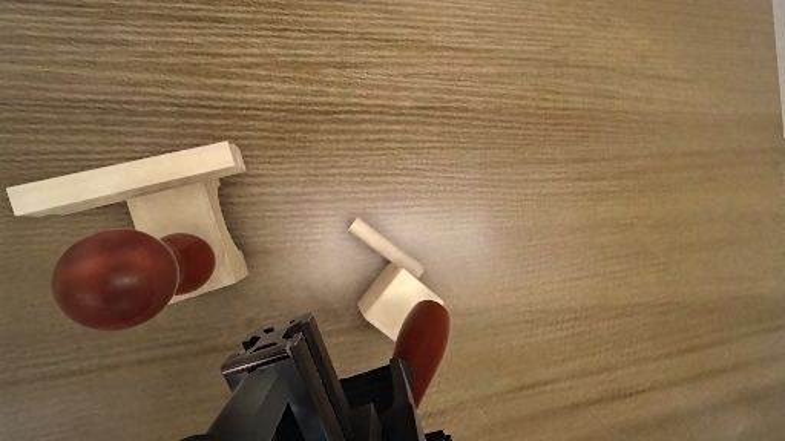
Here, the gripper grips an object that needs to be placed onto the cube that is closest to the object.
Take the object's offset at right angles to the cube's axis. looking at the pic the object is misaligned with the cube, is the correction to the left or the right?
to the left

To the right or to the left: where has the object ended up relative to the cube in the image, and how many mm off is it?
To the right, 5.4 mm

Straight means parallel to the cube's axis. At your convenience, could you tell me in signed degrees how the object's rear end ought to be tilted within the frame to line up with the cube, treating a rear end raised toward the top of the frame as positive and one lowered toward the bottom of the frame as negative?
+17°

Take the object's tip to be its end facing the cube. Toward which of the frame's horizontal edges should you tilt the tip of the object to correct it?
Toward the bottom edge

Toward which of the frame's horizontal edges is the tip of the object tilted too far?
Toward the top edge

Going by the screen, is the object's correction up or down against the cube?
The correction is down on the screen.

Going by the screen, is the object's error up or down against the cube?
The error is up on the screen.

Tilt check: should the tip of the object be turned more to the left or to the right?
left

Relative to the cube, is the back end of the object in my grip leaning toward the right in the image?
No
